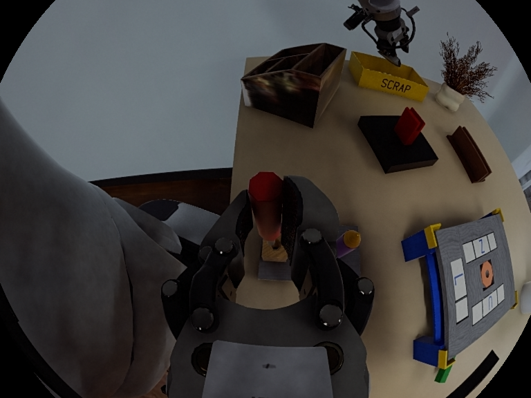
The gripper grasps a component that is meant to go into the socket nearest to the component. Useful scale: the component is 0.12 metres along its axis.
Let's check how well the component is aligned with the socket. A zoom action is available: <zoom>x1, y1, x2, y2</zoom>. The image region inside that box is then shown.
<zoom>220, 210, 320, 310</zoom>
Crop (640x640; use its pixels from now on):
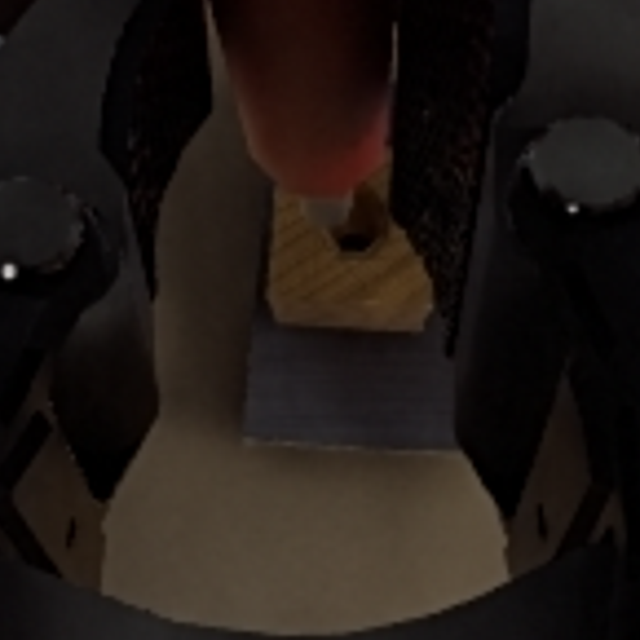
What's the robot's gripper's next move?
Move the component 5 mm to the right and 2 mm toward the top of the picture. Then guide it straight in.
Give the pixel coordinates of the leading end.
(325, 204)
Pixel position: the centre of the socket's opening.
(354, 222)
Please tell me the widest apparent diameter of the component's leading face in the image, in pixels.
51 px
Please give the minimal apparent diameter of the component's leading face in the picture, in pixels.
49 px
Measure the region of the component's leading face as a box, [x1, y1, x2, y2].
[300, 180, 350, 229]
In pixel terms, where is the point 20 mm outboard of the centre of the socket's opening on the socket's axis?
(355, 196)
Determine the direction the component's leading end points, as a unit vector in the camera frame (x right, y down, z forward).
[0.05, 0.44, 0.90]
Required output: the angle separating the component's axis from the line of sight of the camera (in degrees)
14°
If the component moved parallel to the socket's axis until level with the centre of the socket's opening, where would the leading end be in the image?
(327, 234)
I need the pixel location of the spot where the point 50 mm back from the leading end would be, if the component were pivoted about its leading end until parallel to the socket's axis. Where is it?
(319, 112)
